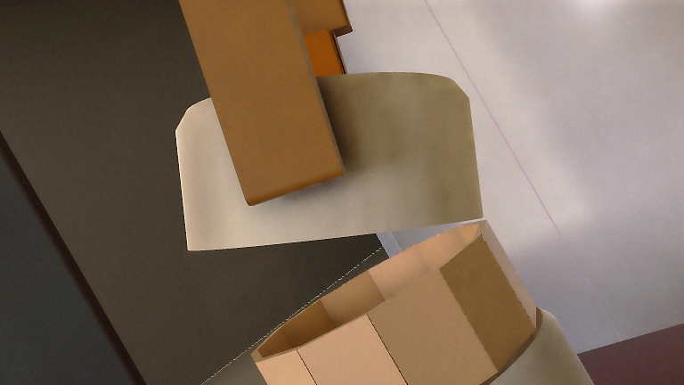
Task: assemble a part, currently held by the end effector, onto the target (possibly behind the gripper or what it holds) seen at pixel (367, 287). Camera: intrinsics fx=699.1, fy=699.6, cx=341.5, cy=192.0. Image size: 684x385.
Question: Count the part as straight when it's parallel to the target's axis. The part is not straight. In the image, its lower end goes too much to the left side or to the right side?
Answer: left
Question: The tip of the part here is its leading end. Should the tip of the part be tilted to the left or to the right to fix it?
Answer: The tip should be tilted to the right.
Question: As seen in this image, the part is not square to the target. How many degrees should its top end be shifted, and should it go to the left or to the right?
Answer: 23.8 degrees, to the left
